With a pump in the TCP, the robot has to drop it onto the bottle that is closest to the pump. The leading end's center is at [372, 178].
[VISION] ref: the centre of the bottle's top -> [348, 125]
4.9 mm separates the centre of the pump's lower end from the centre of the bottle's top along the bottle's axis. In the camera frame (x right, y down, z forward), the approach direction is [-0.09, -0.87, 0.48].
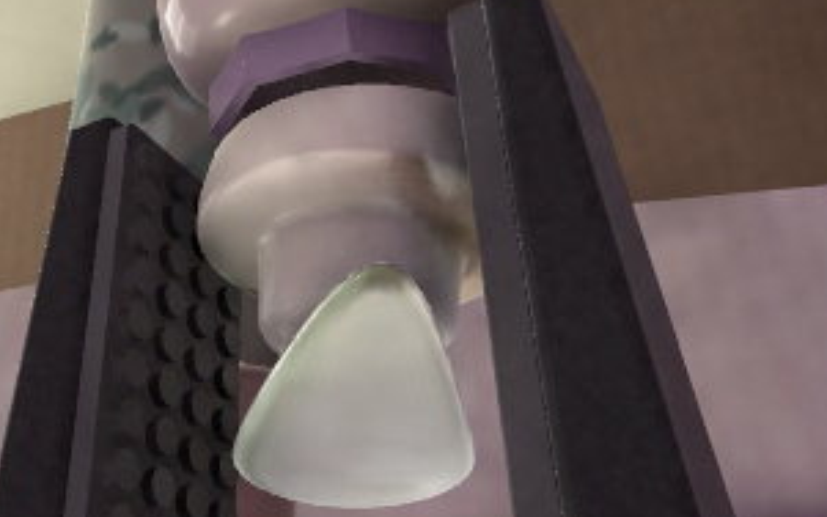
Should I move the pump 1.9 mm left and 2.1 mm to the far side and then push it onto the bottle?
Not yet. That move goes the wrong way. Tilt the pump's tail end 5 degrees right and 10 degrees to the far side, pivoting on its leading end. Shift the pump 1.9 mm left and 2.1 mm to the near side. Then slide it straight on.

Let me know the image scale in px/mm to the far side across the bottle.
4.8

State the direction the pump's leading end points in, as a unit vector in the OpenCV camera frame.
[0.00, -0.78, 0.63]

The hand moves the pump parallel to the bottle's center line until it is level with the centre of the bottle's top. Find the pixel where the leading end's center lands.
[368, 133]
